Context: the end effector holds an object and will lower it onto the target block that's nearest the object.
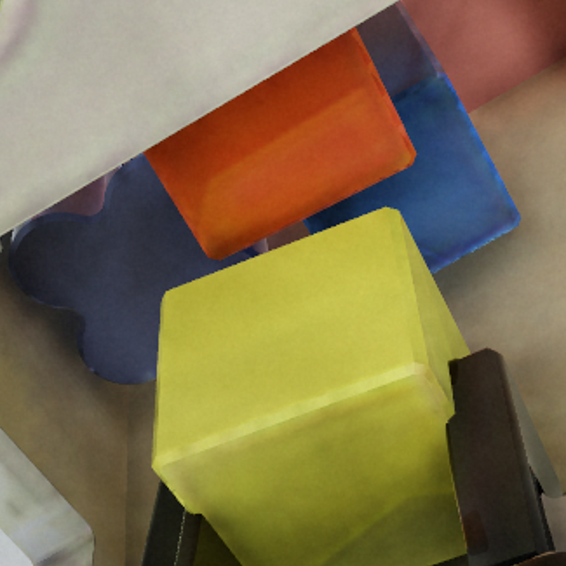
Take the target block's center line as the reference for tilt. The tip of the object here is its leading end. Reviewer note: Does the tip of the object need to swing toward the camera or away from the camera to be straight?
The tip needs to swing 9° away from the camera.
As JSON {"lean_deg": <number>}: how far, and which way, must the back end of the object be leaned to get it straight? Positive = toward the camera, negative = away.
{"lean_deg": 9}
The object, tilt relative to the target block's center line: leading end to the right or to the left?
Right
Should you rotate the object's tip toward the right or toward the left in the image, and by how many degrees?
Toward the left, 6°
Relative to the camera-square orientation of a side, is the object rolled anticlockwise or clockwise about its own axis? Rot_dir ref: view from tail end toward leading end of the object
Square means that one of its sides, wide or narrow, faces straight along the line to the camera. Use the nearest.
Anticlockwise
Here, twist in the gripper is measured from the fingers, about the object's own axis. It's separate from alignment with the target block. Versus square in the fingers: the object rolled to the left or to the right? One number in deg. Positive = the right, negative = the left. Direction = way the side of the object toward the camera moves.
1
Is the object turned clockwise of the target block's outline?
Yes.
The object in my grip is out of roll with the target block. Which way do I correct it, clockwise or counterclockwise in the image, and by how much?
Counterclockwise, by 4°.
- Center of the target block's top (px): [401, 198]
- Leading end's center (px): [326, 332]
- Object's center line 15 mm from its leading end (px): [334, 419]
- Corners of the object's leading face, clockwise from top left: [157, 290], [395, 198], [480, 370], [266, 448]
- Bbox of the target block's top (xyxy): [266, 69, 527, 316]
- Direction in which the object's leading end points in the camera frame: [-0.11, -0.62, 0.77]
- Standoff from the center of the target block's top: 36 mm
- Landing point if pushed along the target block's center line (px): [295, 208]
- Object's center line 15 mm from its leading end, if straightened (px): [342, 400]
